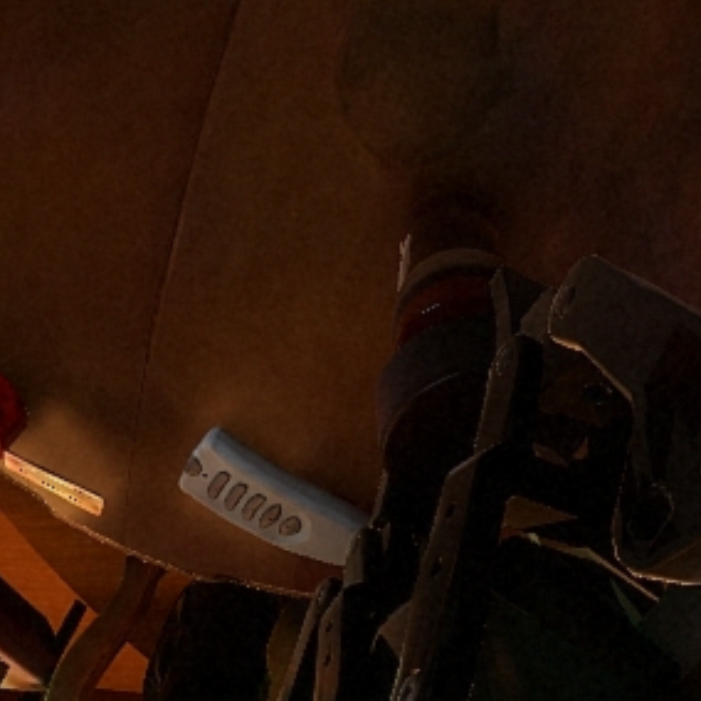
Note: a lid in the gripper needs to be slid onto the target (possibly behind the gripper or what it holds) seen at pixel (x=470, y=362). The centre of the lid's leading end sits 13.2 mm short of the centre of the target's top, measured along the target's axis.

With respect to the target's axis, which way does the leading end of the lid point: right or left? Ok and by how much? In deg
Left, 6 degrees
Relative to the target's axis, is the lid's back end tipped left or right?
Right
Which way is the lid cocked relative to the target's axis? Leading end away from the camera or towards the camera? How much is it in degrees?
Towards, 10 degrees
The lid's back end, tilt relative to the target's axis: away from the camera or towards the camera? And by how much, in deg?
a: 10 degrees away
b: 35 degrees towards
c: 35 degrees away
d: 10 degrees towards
a
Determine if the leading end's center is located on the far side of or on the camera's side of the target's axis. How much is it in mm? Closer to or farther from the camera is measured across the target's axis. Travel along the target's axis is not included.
0 mm
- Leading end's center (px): (474, 389)
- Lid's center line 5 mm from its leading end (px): (478, 402)
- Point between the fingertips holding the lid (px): (474, 365)
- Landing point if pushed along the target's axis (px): (470, 362)
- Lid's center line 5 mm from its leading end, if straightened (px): (476, 400)
